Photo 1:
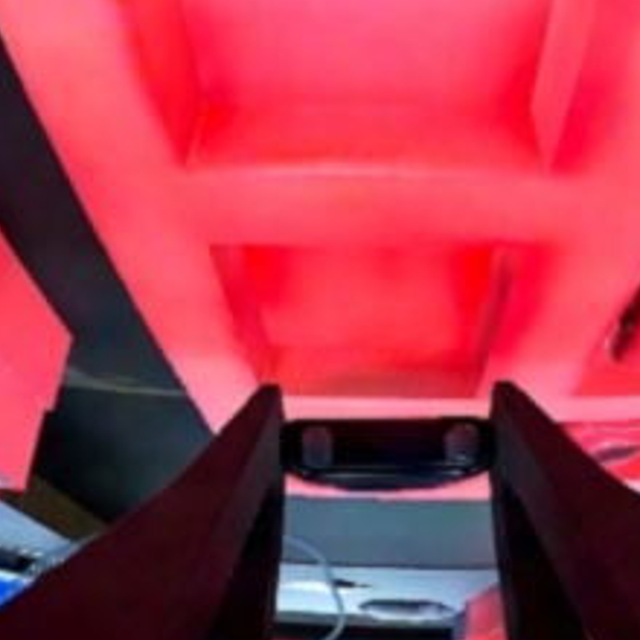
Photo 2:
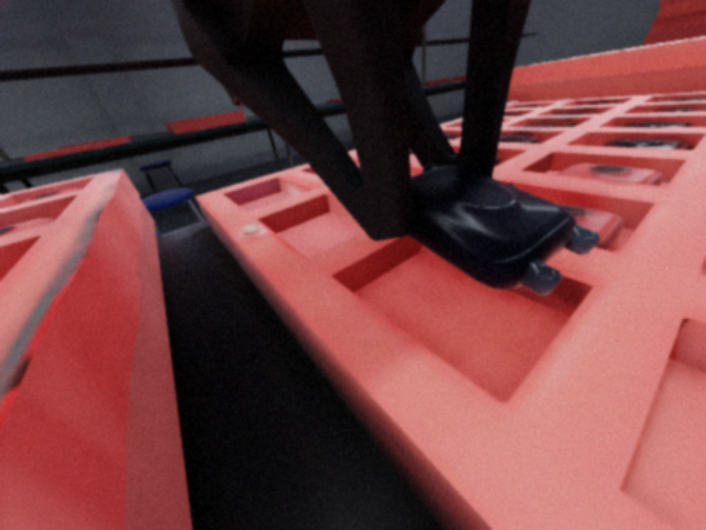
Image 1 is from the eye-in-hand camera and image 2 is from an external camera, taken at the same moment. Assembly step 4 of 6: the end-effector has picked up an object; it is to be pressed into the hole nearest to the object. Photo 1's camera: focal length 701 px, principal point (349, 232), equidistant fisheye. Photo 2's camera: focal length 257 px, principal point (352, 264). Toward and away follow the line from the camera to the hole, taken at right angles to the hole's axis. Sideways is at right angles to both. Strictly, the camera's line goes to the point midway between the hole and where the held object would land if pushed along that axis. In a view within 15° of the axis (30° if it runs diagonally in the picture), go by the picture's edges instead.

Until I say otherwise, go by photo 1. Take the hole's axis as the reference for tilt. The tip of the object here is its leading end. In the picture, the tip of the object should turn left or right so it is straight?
right

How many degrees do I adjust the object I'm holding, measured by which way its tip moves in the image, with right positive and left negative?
2°

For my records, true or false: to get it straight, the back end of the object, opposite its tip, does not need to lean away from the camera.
True

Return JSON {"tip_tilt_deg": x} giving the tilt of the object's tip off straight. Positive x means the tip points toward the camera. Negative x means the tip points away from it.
{"tip_tilt_deg": 13}

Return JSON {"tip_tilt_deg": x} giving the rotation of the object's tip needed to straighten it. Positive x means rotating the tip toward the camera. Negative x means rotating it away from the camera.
{"tip_tilt_deg": -13}

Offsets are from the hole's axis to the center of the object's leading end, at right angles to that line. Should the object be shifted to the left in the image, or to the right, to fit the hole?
It should be shifted to the left.

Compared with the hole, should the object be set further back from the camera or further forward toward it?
Further forward

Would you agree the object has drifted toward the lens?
No
